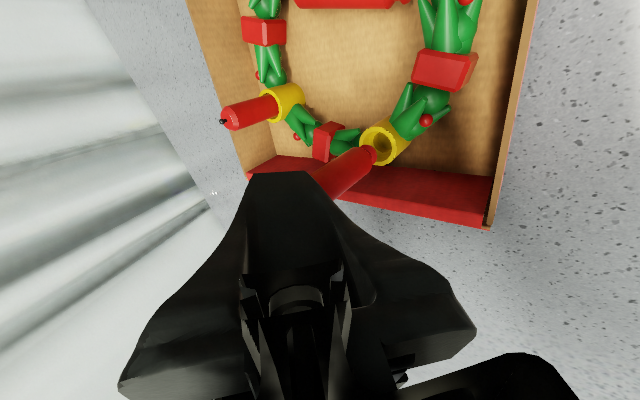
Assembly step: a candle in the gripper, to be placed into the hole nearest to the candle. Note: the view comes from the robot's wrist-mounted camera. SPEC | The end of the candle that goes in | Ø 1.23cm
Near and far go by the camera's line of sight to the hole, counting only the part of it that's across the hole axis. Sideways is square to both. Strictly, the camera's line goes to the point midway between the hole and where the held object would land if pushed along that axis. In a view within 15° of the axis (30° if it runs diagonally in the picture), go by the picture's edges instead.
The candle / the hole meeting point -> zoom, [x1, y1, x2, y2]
[300, 110, 400, 210]
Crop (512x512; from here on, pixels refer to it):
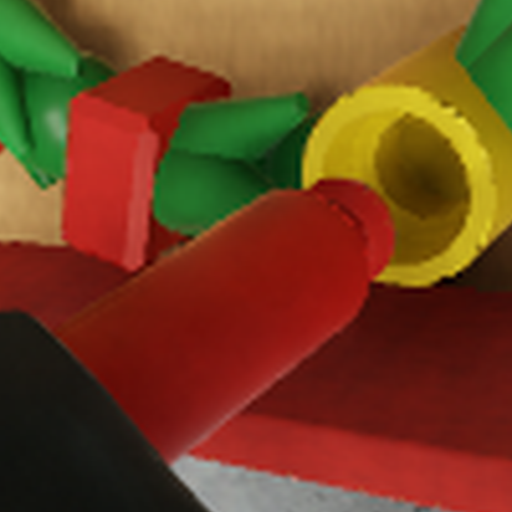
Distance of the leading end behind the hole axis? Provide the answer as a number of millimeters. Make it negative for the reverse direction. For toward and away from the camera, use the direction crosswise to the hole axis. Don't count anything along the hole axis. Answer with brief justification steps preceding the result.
Leading end at [351, 225], hole at [393, 189]
Gap along the axis ≈ 11.5 mm
Pushed straight in, it lands at [397, 189]
Its miss has a component of 3.4 px toward the viewer
Scale that way ≈ 7.7 px/mm
Offset = 3.4 / 7.7 = 0.4 mm
Final answer: -0.4
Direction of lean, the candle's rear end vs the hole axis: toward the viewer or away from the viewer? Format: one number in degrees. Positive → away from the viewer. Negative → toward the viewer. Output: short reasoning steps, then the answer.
If it were straight, the candle would be seen about 34° from end-on
It's seen about 38° from end-on
Its rear end leans 38 - 34 = 4° away from the viewer, so its leading end points toward the viewer
Final answer: 4
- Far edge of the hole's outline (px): [339, 231]
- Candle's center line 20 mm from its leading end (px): [248, 299]
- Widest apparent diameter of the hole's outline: 161 px
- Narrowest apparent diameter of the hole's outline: 142 px
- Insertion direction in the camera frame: [0.59, -0.48, 0.65]
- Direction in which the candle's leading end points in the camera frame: [0.63, -0.48, 0.61]
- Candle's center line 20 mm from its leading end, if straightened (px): [257, 298]
